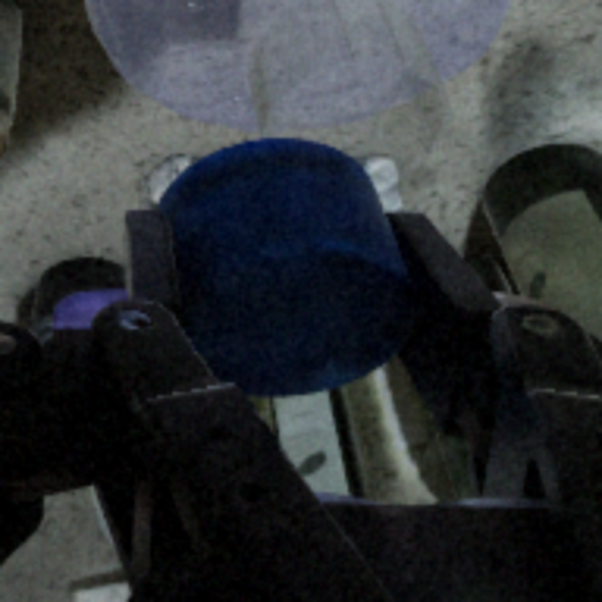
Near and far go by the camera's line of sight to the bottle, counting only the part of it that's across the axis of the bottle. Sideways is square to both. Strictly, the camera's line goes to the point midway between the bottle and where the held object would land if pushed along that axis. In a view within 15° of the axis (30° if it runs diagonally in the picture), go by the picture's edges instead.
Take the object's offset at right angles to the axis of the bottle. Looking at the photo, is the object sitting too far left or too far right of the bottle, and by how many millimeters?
Too far left, 20.7 mm
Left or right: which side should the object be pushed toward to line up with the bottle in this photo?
right
